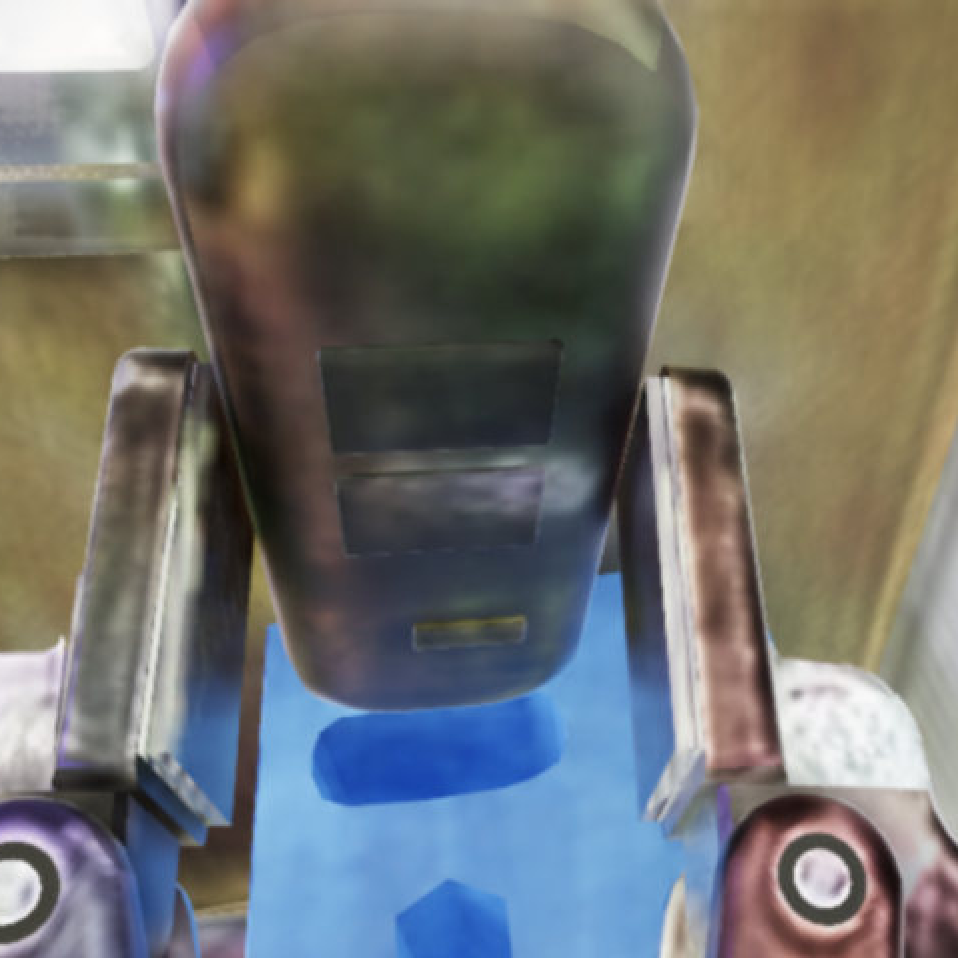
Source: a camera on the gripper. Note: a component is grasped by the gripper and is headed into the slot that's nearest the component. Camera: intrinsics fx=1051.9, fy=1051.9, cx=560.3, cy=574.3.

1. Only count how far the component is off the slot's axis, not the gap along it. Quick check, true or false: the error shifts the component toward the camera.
True
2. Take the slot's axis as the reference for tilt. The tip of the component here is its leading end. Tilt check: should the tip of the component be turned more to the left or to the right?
right
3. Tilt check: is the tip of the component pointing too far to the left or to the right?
left
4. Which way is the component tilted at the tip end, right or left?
Left
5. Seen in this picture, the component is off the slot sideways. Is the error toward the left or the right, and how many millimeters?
Toward the right, 2.3 mm
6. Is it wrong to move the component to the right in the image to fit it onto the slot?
Yes
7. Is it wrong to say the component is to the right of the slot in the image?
No
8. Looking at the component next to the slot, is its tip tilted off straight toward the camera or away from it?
Its tip is tilted off away from the camera.
